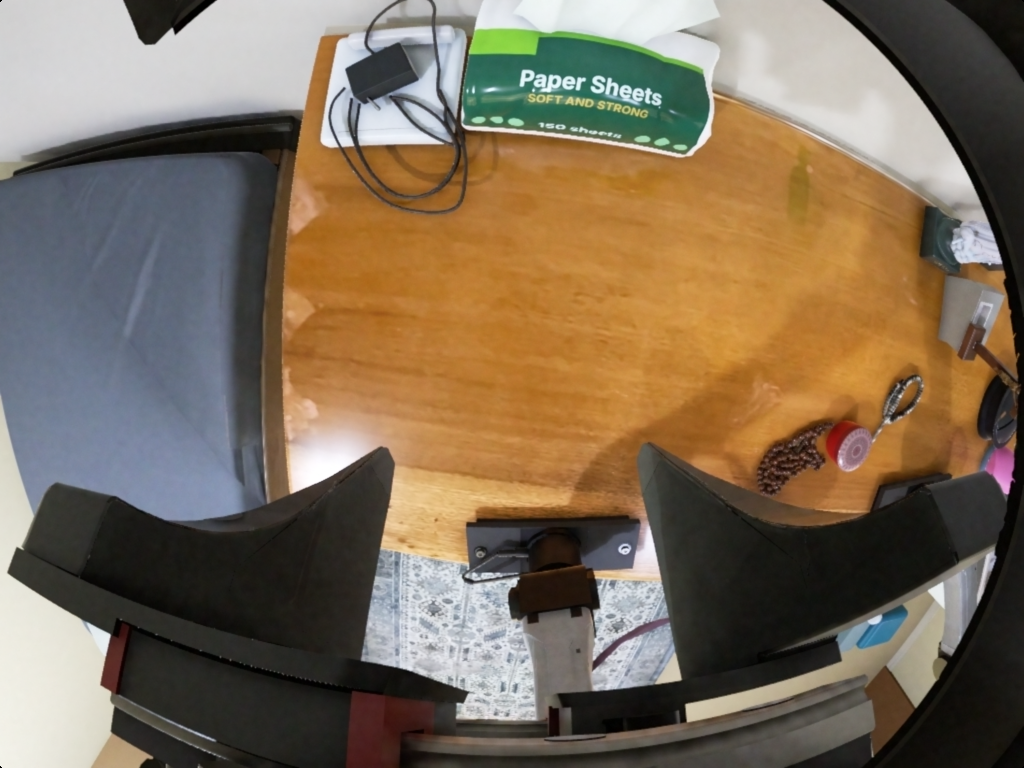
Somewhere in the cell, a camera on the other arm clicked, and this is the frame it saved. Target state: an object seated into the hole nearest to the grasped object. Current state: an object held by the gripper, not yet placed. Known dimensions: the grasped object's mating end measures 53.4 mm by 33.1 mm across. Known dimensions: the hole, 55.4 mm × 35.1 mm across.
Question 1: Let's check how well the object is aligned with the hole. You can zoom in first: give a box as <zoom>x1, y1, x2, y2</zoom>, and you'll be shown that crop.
<zoom>880, 280, 1020, 420</zoom>
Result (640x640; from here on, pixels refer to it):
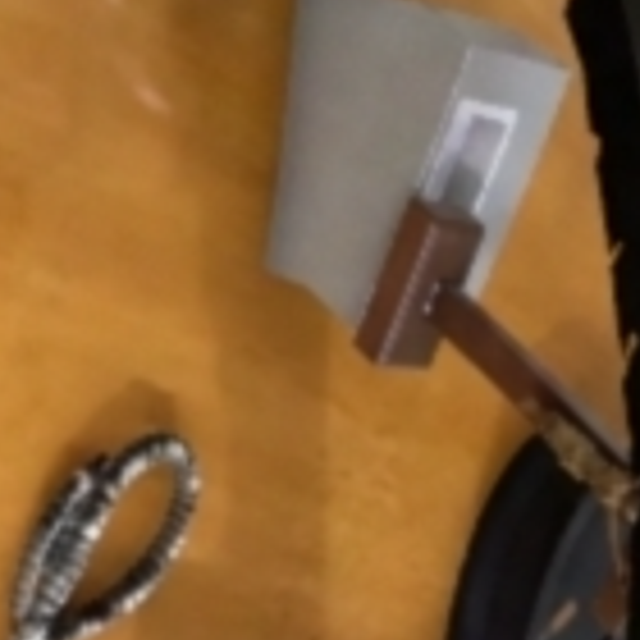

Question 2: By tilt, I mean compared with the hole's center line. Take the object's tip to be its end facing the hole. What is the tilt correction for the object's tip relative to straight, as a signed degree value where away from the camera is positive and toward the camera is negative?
-4°

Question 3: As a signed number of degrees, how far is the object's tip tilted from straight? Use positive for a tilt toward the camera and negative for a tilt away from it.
-4°

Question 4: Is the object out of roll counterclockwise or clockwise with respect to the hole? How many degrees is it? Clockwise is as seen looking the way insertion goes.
2 degrees counterclockwise

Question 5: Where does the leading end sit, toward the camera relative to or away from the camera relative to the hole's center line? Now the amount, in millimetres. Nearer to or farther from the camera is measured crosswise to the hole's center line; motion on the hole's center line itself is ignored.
Can't tell exactly from this view: probably between 15.0 mm toward and 1.0 mm toward. A closer look or another angle would help.

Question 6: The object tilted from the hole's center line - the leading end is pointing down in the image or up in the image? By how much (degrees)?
0 degrees

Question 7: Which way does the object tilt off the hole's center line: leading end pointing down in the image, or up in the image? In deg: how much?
0 degrees

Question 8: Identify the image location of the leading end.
(407, 274)

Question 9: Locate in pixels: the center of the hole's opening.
(454, 194)

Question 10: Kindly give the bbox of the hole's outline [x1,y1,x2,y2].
[396, 110, 510, 272]

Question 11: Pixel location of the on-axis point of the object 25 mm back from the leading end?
(453, 317)

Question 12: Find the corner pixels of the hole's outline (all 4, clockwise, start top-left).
(460, 110), (510, 122), (447, 272), (396, 266)

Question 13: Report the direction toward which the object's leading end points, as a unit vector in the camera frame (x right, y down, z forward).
[0.11, -0.58, 0.81]

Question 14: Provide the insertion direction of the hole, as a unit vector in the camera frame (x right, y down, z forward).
[0.05, -0.60, 0.80]

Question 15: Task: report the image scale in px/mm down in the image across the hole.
3.0

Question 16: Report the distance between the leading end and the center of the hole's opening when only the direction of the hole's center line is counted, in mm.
3.5

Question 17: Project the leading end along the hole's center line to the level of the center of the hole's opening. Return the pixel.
(400, 268)

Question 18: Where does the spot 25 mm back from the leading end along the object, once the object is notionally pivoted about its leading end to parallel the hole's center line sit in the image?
(454, 319)
